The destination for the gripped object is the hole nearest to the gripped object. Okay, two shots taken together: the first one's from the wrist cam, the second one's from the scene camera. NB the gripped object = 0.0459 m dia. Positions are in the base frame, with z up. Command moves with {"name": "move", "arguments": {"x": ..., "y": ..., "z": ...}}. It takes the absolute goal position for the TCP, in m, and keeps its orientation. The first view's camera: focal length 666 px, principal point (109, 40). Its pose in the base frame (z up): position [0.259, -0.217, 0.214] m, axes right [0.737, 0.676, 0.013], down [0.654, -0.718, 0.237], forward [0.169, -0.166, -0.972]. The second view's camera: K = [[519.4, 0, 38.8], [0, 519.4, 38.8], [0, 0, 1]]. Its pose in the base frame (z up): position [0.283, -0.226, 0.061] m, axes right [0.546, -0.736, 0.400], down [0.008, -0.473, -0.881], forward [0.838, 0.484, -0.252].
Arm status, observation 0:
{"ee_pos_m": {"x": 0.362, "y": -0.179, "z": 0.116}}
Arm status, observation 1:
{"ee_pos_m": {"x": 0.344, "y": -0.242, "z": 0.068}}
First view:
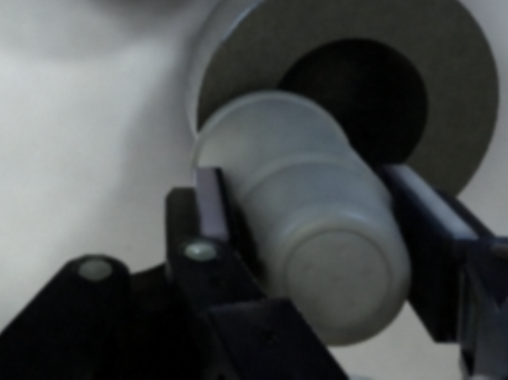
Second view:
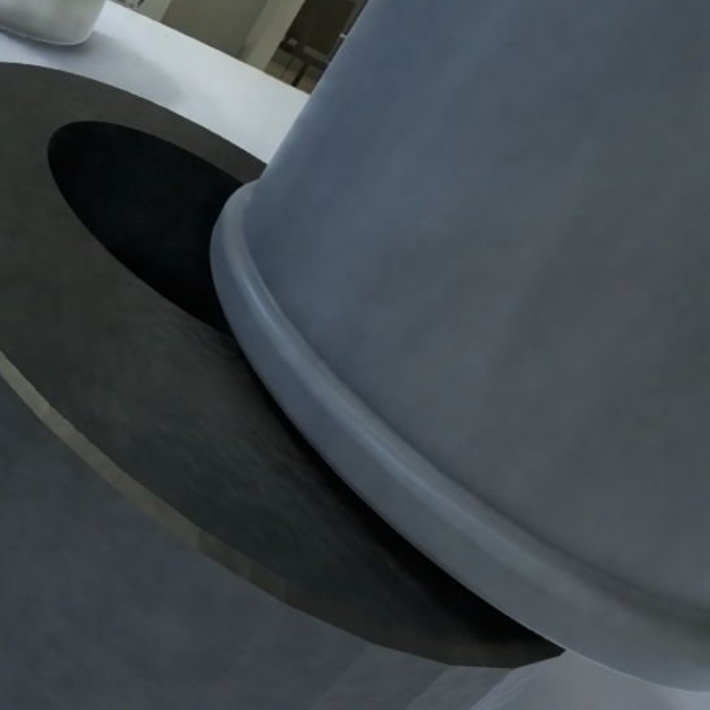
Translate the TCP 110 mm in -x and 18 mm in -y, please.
{"name": "move", "arguments": {"x": 0.234, "y": -0.260, "z": 0.068}}

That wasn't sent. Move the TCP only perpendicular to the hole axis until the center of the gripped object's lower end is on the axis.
{"name": "move", "arguments": {"x": 0.352, "y": -0.216, "z": 0.068}}

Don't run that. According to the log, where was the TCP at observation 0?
{"x": 0.362, "y": -0.179, "z": 0.116}
